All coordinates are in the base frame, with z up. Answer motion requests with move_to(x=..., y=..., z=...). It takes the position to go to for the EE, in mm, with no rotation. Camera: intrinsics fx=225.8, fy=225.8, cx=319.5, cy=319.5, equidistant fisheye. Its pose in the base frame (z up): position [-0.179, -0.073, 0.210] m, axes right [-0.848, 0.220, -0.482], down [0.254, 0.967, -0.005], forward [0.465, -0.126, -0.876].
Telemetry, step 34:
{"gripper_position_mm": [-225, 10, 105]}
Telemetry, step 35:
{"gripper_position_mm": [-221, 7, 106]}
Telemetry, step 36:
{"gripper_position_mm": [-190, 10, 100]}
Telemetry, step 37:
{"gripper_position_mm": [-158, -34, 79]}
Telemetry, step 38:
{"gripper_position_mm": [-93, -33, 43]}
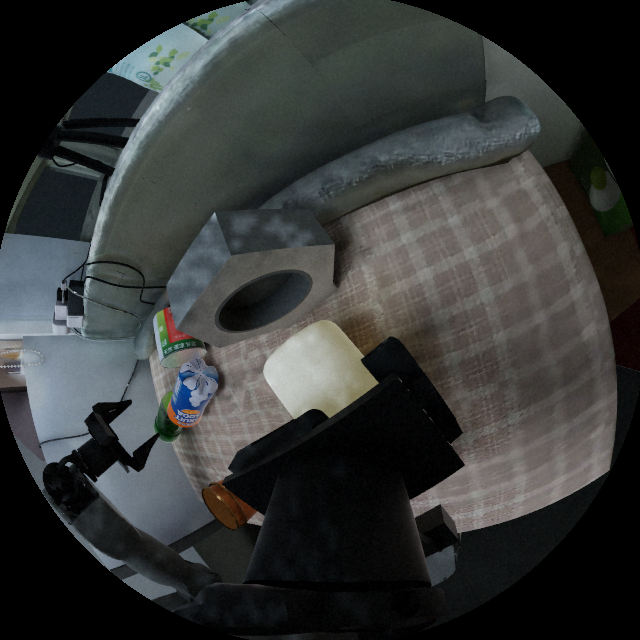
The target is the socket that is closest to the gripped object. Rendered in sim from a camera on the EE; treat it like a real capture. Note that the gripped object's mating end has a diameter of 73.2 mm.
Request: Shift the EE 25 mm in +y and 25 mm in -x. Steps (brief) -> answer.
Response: Now at [-93, -33, 43]
Move by [-25, 25, 0]
x: -93 - 25 = -118
y: -33 + 25 = -8
z: 43 + 0 = 43
Answer: move_to(x=-118, y=-8, z=43)
